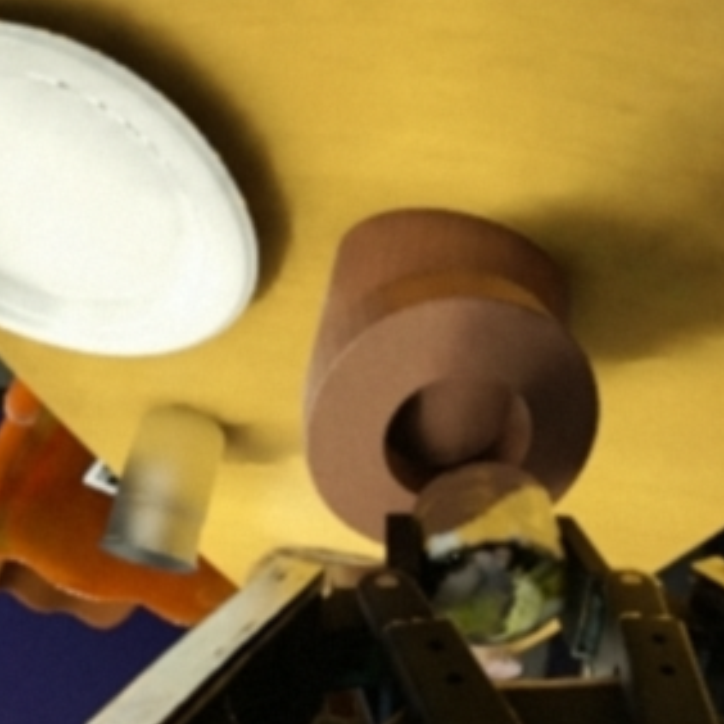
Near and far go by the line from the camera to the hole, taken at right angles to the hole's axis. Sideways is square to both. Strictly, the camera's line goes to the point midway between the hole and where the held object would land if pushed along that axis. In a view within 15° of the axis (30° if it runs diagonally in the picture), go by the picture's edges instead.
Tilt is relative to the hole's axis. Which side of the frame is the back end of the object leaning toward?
Left

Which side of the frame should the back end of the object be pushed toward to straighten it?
Right

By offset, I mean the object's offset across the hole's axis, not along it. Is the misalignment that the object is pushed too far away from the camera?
Yes

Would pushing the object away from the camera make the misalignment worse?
Yes

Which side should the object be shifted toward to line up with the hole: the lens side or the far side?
the lens side
